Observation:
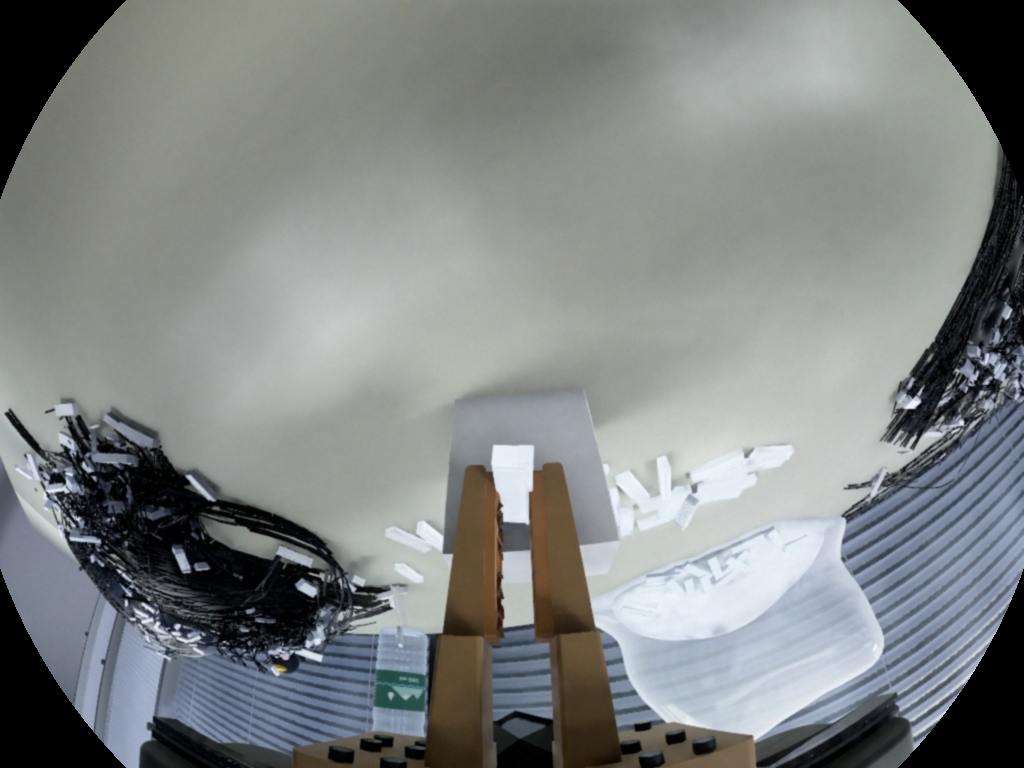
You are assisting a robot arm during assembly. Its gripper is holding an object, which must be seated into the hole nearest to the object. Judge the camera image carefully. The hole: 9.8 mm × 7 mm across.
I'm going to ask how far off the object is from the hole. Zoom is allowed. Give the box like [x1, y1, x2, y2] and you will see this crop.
[400, 390, 590, 580]
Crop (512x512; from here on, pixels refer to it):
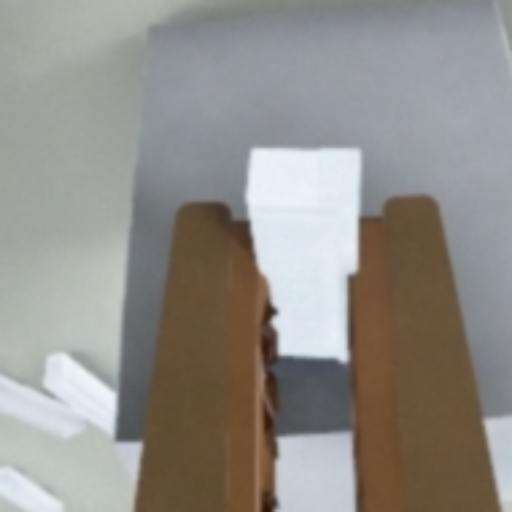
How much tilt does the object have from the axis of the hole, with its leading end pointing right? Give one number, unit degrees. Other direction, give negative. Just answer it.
-1
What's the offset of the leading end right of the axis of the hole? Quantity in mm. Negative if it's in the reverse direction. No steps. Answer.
1.8
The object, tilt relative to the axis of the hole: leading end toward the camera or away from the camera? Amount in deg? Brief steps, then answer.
Leading end at (314, 338)
30 mm back along its center line: (304, 184)
If it were straight, that would be at (289, 136)
The difference has a component of 47.0 px toward the camera
At about 11.16 px/mm, that's 47.0 / 11.16 = 4.2 mm
Its tail end leans asin(4.2 / 30) = 8° that way, so its leading end points away from the camera
Answer: 8° away
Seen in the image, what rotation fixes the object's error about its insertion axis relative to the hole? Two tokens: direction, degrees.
anticlockwise 7
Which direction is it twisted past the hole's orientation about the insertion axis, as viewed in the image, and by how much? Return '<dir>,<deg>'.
clockwise,7
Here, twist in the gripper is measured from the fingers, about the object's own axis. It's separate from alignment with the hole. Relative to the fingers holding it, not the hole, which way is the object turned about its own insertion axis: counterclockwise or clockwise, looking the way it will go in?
Clockwise
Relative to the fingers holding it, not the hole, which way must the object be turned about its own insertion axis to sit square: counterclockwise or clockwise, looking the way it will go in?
Counterclockwise
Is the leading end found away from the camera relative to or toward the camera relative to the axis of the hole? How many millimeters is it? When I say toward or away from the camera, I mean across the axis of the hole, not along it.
3.4 mm toward
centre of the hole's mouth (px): (296, 347)
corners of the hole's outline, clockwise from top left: (248, 320), (342, 314), (347, 373), (249, 380)
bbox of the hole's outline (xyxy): [248, 314, 347, 380]
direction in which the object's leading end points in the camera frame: [0.03, 0.65, 0.76]
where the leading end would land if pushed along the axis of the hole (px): (319, 373)
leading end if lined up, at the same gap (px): (290, 310)
